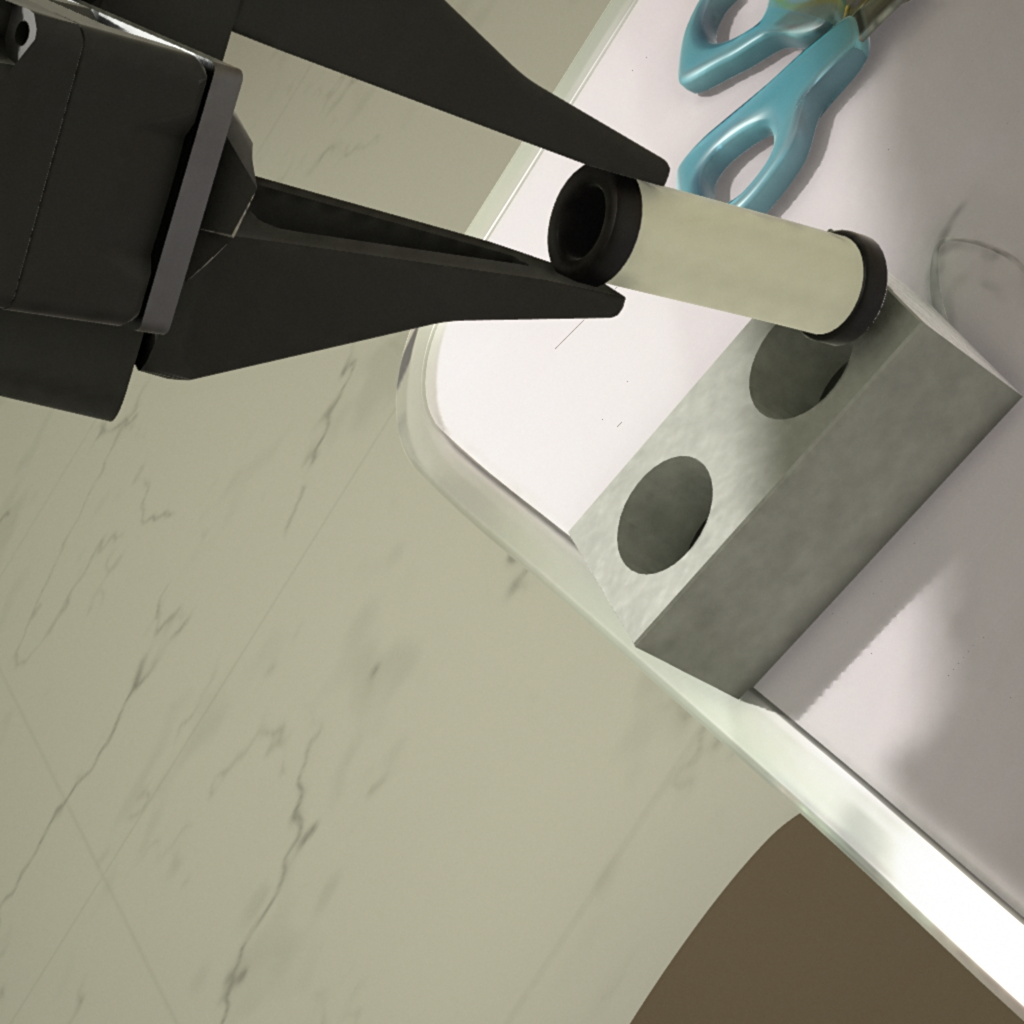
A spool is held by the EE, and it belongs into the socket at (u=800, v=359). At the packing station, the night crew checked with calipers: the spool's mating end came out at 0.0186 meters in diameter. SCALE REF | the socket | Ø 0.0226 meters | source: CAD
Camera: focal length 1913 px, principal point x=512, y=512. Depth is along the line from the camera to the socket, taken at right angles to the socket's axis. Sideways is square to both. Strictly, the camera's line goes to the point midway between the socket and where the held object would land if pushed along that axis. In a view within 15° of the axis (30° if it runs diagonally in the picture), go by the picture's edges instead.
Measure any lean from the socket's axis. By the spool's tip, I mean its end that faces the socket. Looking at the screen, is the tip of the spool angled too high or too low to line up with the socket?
Too high
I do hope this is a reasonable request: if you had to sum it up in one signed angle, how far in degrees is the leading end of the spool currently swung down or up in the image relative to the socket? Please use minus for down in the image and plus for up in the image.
+15°
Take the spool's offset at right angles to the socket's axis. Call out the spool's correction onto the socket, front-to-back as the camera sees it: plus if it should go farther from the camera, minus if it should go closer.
+6.3 mm
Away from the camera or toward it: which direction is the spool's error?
Toward the camera.
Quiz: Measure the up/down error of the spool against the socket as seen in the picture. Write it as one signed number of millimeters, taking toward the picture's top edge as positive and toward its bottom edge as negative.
+13.8 mm
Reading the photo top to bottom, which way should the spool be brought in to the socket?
Toward the bottom
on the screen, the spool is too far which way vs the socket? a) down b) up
b
